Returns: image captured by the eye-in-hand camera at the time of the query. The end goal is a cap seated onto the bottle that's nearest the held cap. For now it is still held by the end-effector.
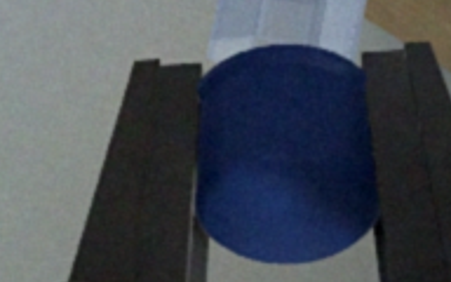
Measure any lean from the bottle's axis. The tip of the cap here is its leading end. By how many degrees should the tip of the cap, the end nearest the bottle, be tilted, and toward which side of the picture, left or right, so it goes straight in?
10° to the right

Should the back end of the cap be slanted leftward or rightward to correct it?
It should be slanted leftward.

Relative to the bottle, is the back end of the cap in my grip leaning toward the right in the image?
Yes

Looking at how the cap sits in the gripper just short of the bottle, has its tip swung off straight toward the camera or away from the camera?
Its tip has swung 29° away from the camera.

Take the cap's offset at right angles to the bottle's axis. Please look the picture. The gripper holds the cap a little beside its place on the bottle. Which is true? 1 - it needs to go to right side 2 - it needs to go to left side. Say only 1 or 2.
2

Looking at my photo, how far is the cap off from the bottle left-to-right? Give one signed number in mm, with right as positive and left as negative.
+3 mm

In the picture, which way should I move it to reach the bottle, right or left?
left
